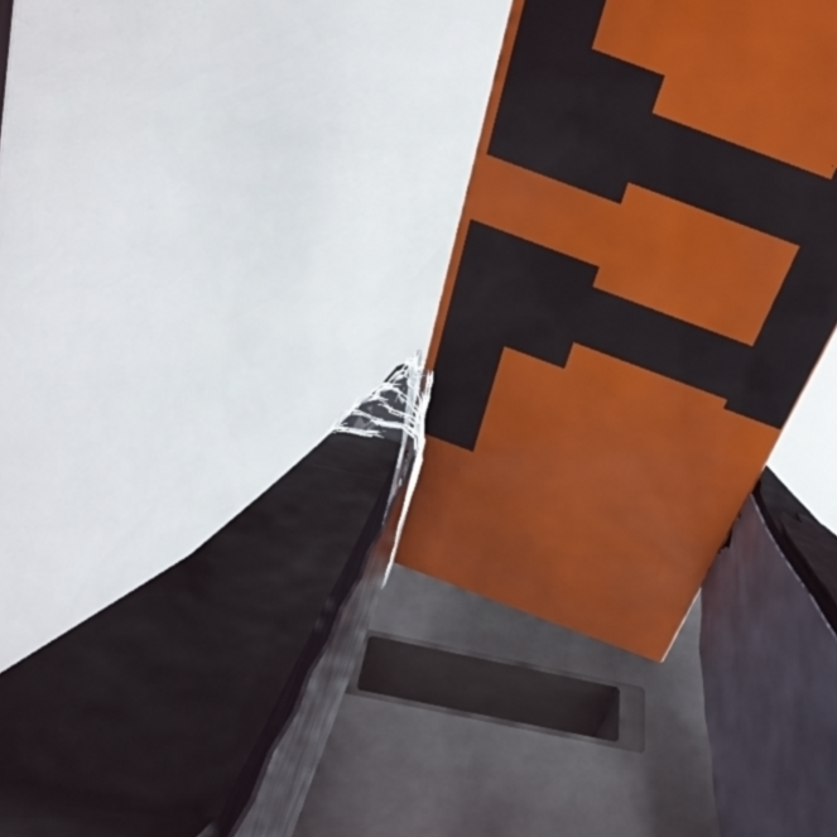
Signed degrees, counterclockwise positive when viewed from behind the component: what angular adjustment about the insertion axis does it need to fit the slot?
+11

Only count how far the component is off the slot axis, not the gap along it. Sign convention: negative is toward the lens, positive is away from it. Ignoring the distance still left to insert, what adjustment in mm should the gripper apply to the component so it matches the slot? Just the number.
6

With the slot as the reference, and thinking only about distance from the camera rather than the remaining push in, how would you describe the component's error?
Closer to the camera than the target

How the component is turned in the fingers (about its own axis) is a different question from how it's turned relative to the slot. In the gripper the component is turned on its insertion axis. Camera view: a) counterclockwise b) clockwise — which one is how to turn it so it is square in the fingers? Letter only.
a

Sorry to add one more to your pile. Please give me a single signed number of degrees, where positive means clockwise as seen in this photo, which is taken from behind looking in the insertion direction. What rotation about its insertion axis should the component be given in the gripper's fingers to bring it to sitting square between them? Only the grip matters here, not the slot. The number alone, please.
-14

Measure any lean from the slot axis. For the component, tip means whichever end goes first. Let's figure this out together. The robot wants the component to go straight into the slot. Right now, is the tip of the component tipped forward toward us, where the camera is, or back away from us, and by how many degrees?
Forward toward us, 5 degrees.

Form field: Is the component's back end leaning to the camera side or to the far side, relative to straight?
The back end leans 5° to the far side.
